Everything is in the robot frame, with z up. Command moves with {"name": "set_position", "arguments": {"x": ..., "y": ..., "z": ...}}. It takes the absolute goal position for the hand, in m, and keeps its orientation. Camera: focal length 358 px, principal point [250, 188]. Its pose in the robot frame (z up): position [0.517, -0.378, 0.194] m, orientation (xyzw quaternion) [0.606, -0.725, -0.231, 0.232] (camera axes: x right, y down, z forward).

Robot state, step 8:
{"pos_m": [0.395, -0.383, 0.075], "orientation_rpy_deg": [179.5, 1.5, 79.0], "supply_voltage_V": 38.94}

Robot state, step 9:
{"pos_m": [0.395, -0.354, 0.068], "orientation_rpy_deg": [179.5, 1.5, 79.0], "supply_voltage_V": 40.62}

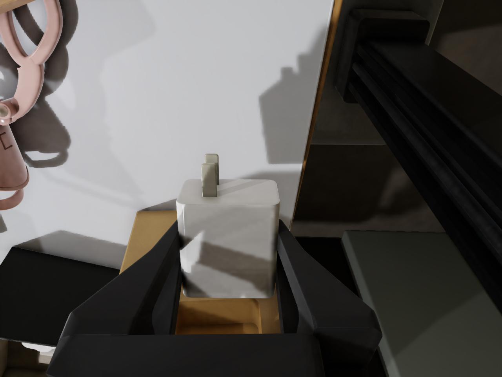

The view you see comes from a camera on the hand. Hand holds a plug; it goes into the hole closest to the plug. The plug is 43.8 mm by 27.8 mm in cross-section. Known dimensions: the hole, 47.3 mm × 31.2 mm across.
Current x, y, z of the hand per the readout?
[0.395, -0.354, 0.068]
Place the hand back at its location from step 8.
{"name": "set_position", "arguments": {"x": 0.395, "y": -0.383, "z": 0.075}}
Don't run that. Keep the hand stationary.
{"name": "set_position", "arguments": {"x": 0.395, "y": -0.354, "z": 0.068}}
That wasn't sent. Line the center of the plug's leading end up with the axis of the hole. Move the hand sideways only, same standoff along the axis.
{"name": "set_position", "arguments": {"x": 0.396, "y": -0.346, "z": 0.079}}
